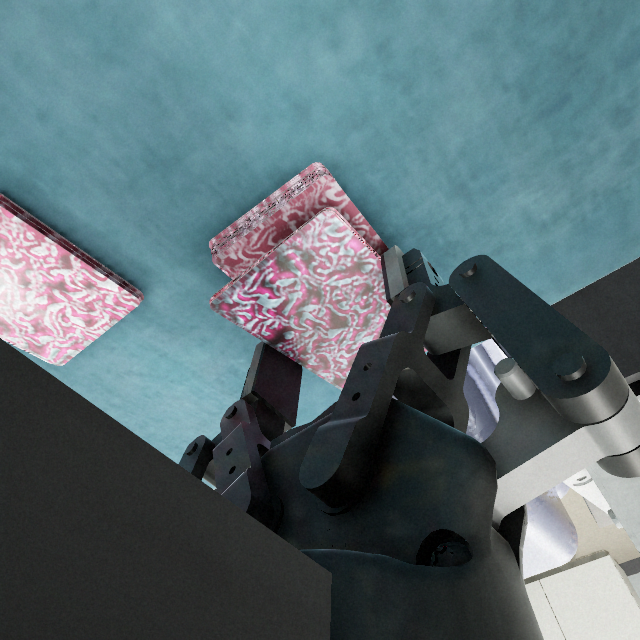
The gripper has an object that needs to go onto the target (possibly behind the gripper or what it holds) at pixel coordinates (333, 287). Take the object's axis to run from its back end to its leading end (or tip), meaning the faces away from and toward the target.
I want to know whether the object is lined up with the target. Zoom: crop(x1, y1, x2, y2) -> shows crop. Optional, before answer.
crop(160, 50, 520, 410)
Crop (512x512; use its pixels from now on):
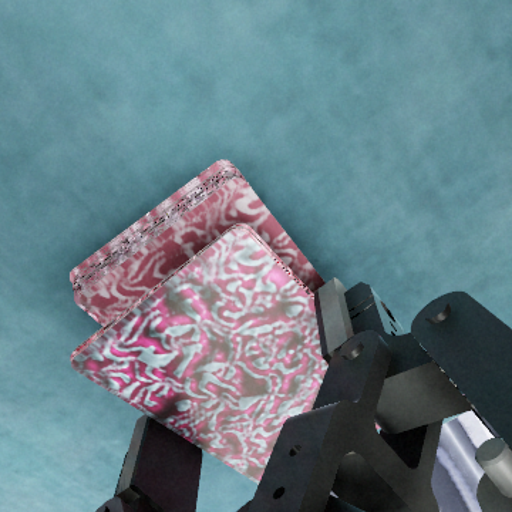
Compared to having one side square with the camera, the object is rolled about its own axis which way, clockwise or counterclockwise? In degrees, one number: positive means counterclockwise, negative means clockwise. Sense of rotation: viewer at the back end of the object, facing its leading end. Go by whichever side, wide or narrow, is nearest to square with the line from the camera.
27
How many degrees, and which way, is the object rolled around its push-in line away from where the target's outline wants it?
3° counterclockwise.
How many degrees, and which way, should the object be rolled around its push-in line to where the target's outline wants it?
3° clockwise.
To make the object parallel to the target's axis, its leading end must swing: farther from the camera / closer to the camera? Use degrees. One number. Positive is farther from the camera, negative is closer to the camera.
3
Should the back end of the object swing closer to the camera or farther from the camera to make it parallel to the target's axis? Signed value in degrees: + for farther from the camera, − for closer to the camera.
-3
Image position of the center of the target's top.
(246, 337)
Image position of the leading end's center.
(257, 380)
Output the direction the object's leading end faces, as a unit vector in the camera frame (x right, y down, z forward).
[-0.15, -0.71, 0.69]
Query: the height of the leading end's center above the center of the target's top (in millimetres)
20.7
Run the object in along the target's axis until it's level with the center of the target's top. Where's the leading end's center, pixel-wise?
(245, 335)
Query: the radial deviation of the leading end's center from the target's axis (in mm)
0.6
